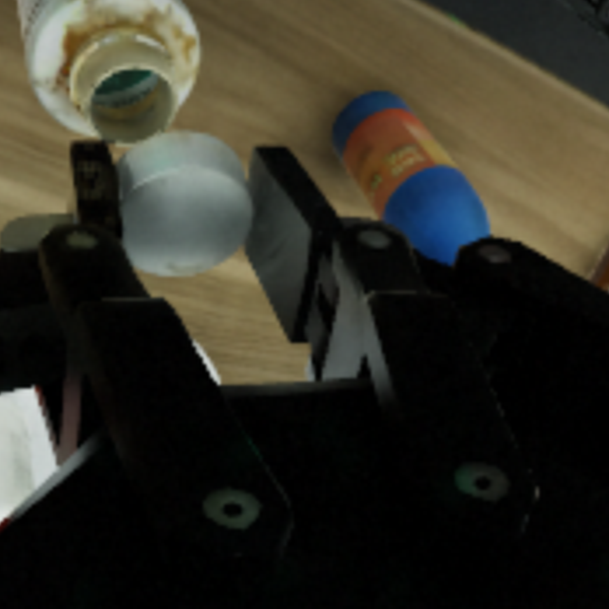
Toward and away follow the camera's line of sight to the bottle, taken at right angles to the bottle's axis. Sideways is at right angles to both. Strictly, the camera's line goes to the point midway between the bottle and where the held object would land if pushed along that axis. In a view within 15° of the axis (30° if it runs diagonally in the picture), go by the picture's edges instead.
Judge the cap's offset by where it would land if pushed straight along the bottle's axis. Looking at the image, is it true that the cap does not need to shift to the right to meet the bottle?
Yes
